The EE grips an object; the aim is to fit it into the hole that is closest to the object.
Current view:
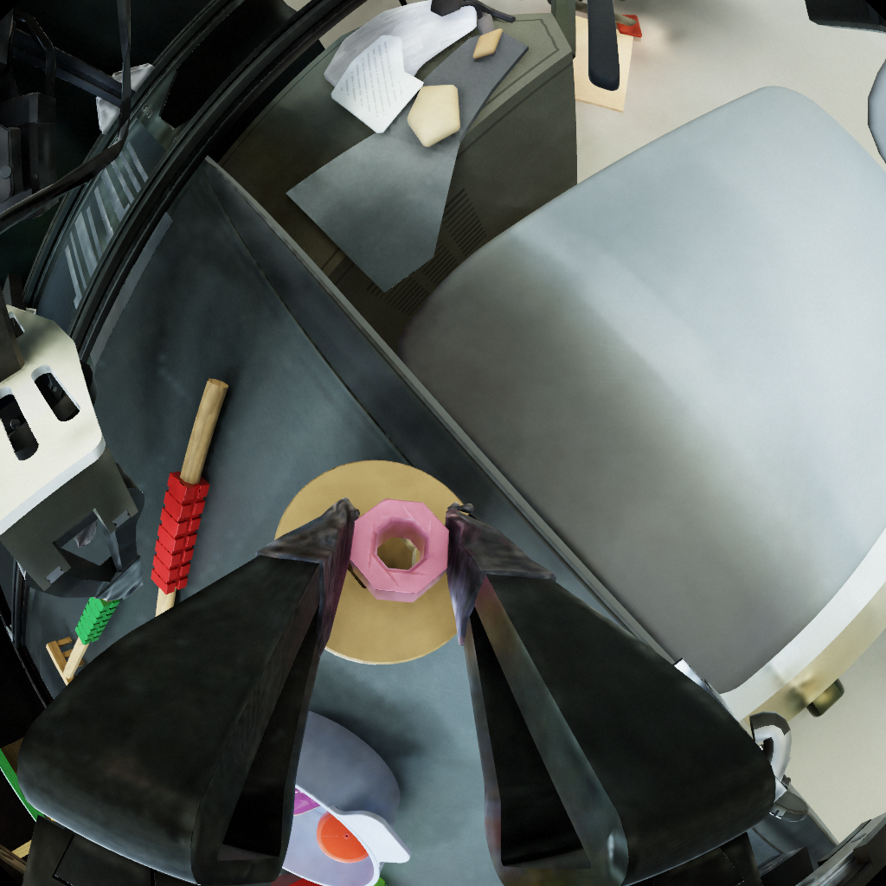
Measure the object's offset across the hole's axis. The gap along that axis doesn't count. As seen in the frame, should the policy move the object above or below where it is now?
Above
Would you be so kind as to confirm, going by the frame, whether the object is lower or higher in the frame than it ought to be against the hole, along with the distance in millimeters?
Lower, 7.4 mm
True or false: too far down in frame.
True
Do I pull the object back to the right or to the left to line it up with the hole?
left
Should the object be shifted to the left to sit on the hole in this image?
Yes
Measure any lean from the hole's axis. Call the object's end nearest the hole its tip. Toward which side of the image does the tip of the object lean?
Right
